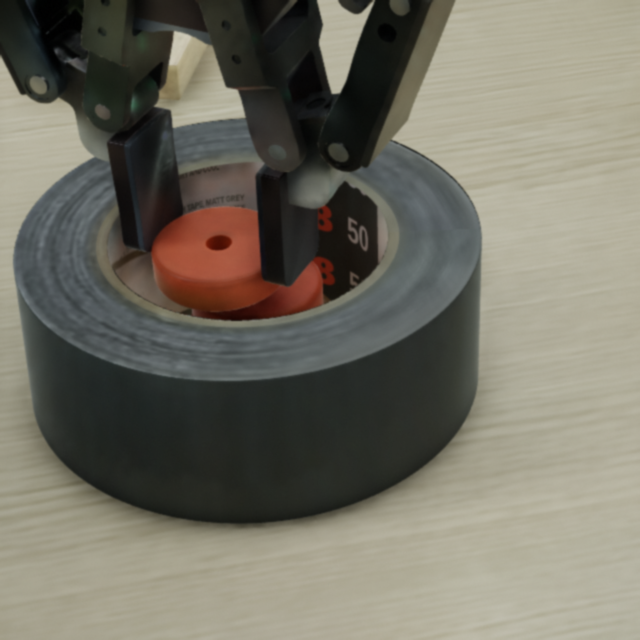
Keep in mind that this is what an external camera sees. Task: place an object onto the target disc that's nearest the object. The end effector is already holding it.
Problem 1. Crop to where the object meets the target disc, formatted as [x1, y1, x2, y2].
[80, 110, 440, 470]
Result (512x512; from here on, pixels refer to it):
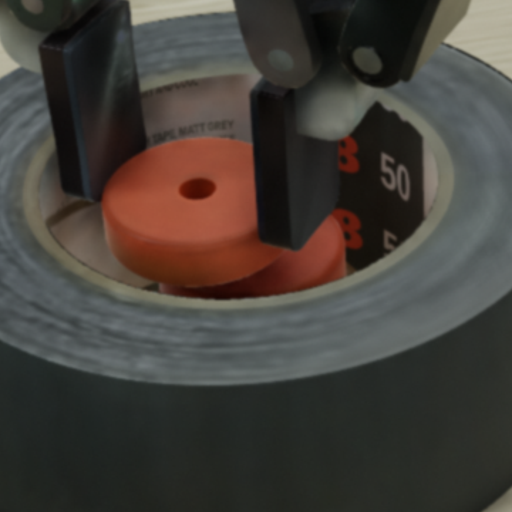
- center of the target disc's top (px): [250, 240]
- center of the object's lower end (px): [201, 232]
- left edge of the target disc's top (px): [155, 246]
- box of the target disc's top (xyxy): [156, 187, 344, 296]
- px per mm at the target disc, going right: 5.1
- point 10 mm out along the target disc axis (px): [247, 198]
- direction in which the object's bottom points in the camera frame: [0.06, 0.79, 0.61]
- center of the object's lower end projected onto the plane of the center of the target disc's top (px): [203, 251]
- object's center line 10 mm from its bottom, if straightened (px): [198, 189]
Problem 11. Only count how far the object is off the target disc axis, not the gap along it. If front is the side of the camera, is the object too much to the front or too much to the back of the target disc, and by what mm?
Too much to the front, 2.7 mm.
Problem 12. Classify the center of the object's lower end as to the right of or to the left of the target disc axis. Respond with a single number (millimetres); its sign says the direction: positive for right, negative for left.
-9.3
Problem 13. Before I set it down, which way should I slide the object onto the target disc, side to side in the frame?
Right
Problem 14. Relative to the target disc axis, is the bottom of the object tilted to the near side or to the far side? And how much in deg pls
far side, 1 deg
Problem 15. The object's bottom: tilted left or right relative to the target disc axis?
right
